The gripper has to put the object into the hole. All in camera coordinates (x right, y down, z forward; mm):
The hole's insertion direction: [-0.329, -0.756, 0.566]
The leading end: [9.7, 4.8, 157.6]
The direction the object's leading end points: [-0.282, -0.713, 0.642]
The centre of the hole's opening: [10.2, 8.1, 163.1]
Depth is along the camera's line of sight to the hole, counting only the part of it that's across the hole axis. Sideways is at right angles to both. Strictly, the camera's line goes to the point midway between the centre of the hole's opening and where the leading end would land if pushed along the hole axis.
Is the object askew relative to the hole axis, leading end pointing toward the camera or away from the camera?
Away

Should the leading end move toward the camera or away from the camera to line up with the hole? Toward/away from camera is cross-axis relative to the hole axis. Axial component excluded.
Away

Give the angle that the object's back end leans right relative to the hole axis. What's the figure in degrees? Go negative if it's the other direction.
-1
